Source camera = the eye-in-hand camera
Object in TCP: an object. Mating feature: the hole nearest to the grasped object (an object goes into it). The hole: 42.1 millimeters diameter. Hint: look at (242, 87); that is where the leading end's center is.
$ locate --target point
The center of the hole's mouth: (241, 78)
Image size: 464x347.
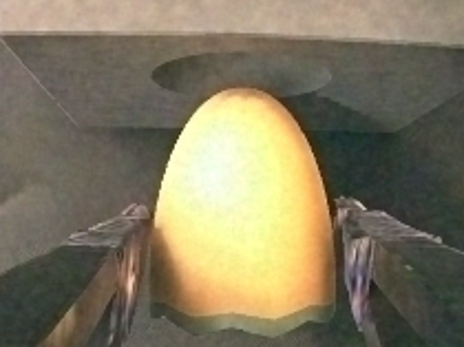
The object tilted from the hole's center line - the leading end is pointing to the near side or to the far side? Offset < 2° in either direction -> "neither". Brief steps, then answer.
If it were straight, the object would be seen about 76° from end-on
It's seen about 85° from end-on
Its rear end leans 85 - 76 = 9° to the far side, so its leading end points to the near side
=> Near side
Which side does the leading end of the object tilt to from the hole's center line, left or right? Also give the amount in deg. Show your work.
Leading end at (242, 87)
50 mm back along its center line: (242, 305)
If it were straight, that would be at (240, 311)
The difference has a component of 2.2 px right
At about 4.45 px/mm, that's 2.2 / 4.45 = 0.5 mm
Its rear end leans asin(0.5 / 50) = 1° that way, so its leading end points left
=> 1° left
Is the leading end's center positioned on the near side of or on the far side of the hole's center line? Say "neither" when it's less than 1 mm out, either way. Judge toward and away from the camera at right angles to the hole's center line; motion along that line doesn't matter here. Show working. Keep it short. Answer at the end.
Leading end at (242, 87), hole at (241, 78)
Gap along the axis ≈ 3.5 mm
Pushed straight in, it lands at (242, 73)
Its miss has a component of 5.8 px to the near side
Scale that way ≈ 1.15 px/mm
Offset = 5.8 / 1.15 = 5.0 mm
=> Near side
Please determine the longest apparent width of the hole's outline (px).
180
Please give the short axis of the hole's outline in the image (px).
48
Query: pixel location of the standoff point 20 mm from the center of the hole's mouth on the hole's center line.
(240, 163)
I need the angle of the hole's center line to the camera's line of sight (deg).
75
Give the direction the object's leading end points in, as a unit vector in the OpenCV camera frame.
[0.00, -1.00, -0.03]
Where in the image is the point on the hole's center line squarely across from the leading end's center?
(240, 93)
